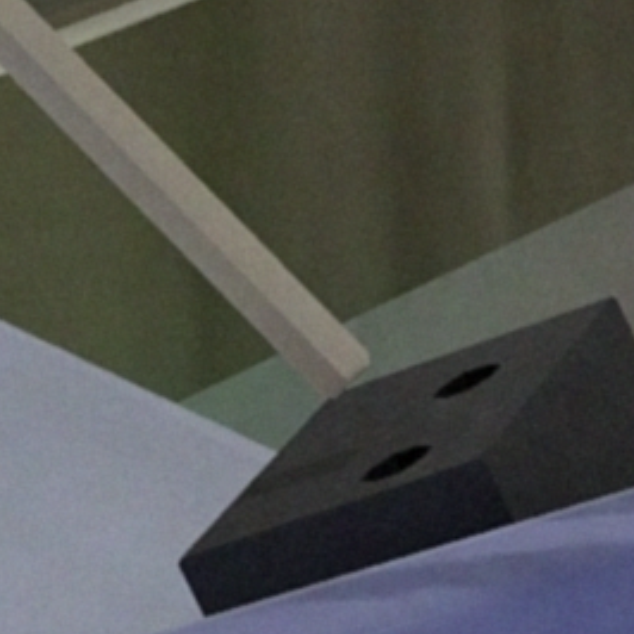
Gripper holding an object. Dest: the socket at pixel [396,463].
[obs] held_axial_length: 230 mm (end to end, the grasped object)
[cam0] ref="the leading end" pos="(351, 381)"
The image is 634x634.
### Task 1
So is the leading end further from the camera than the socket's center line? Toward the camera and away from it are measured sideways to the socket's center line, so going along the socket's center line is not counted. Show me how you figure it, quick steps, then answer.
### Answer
Leading end at (351, 381), socket at (396, 463)
Gap along the axis ≈ 7.3 mm
Pushed straight in, it lands at (383, 444)
Its miss has a component of 22.8 px further from the camera
Scale that way ≈ 2.41 px/mm
Offset = 22.8 / 2.41 = 9.5 mm
Final answer: yes

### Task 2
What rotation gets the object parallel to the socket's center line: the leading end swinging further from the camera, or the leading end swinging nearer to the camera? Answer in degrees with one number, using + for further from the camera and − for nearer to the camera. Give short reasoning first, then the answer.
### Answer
If it were straight, the object would be seen about 77° from end-on
It's seen about 92° from end-on
Its tail end leans 92 - 77 = 15° further from the camera, so its leading end points nearer to the camera
Final answer: 15

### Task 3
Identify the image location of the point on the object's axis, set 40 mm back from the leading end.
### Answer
(75, 97)

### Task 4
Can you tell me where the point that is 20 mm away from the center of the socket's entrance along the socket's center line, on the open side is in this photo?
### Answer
(308, 284)

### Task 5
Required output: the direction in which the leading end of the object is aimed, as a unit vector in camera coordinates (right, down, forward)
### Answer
[0.70, 0.71, -0.06]

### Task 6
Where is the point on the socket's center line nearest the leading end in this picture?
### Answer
(364, 398)

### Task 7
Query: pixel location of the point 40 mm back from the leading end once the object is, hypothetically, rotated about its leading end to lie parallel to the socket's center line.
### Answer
(175, 25)
